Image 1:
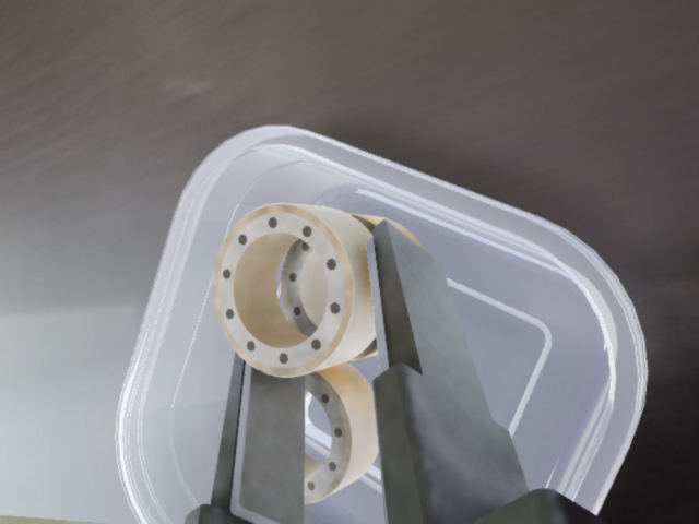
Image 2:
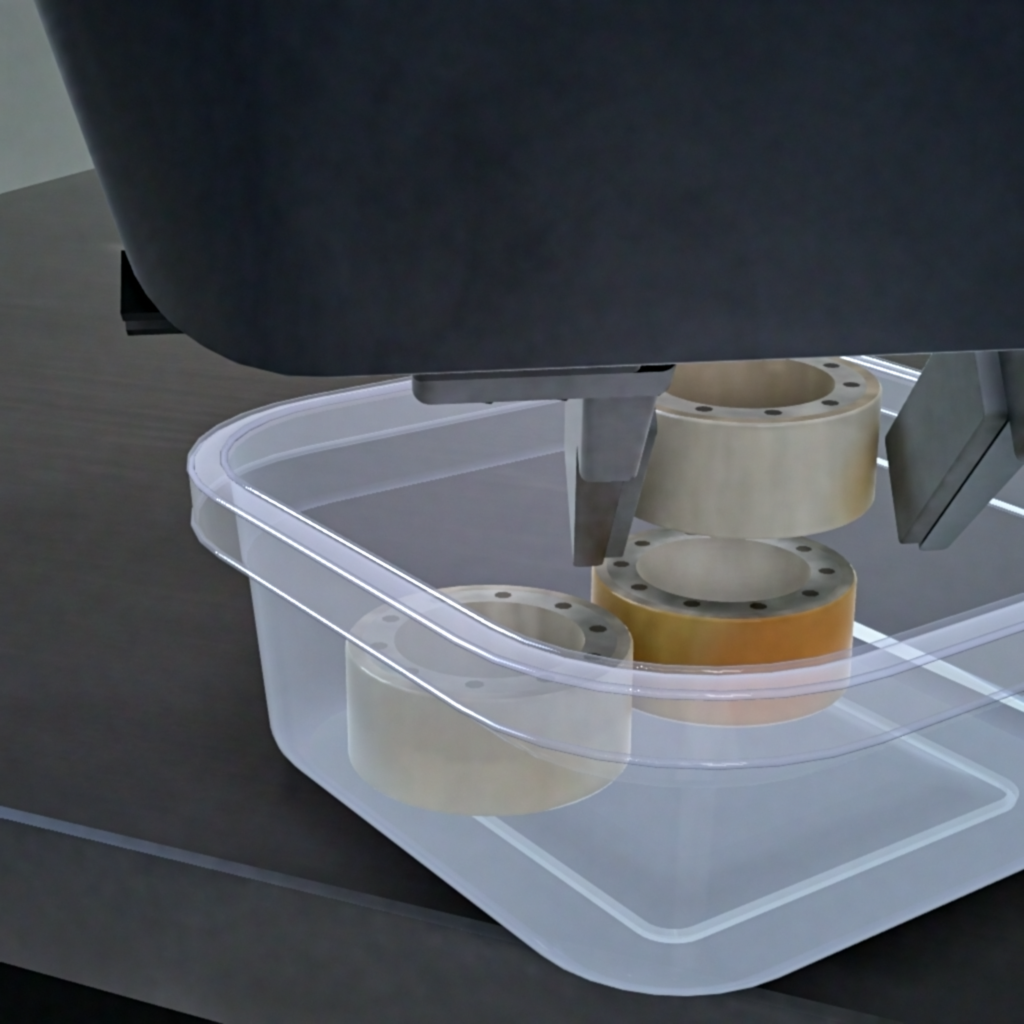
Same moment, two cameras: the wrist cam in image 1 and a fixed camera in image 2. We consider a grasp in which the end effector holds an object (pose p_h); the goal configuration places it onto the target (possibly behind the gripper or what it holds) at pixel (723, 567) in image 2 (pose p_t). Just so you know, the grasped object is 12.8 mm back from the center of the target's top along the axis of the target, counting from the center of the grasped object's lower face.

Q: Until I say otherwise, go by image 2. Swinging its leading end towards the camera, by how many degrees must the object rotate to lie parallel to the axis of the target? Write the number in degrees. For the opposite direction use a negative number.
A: 1.4
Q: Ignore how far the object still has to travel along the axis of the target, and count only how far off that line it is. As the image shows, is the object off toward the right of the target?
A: Yes
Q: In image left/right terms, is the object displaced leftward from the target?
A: No
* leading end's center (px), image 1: (319, 286)
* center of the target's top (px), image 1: (339, 287)
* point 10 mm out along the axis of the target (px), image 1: (319, 288)
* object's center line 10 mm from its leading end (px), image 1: (297, 288)
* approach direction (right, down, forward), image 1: [0.51, 0.00, 0.86]
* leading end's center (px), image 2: (738, 490)
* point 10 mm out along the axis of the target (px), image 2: (726, 507)
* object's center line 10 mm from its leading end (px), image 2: (741, 428)
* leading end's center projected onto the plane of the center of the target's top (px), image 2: (735, 568)
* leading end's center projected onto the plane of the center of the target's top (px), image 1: (344, 284)
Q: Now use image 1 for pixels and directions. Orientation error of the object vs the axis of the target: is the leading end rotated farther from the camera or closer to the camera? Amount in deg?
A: 0.5° farther
